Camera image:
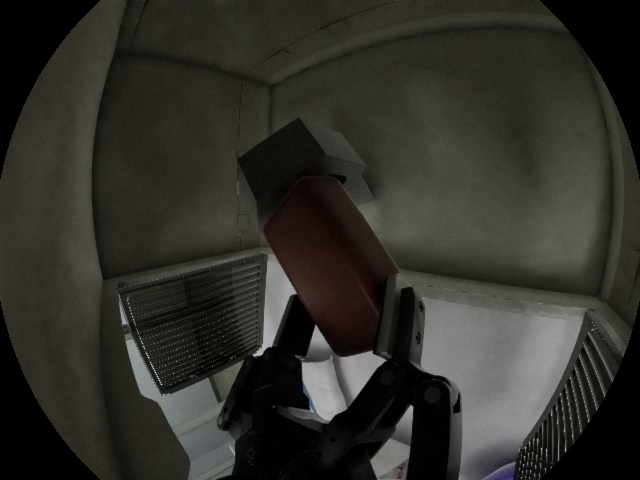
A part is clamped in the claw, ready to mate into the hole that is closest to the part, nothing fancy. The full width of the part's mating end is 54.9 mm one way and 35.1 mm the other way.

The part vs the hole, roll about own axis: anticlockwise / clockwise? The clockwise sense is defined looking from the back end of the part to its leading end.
Anticlockwise

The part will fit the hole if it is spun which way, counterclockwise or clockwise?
clockwise

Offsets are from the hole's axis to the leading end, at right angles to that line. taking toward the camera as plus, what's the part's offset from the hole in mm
+19.1 mm

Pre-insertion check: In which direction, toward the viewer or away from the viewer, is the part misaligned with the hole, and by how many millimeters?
Toward the viewer, 19.1 mm

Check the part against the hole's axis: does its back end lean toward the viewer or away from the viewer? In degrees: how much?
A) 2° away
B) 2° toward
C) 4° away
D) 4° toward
A

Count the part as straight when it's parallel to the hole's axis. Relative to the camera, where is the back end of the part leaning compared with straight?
Away from the camera

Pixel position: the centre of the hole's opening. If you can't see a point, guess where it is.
(311, 200)

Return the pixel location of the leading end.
(294, 200)

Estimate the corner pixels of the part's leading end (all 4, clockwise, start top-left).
(299, 174), (331, 175), (291, 219), (261, 225)

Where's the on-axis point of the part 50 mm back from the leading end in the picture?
(337, 268)

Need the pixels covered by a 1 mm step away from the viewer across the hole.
0.6

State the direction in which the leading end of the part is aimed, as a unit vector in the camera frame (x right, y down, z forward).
[-0.52, -0.83, 0.20]

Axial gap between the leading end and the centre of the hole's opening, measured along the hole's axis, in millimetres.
2.8 mm

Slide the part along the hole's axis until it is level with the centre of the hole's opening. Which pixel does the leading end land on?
(292, 197)
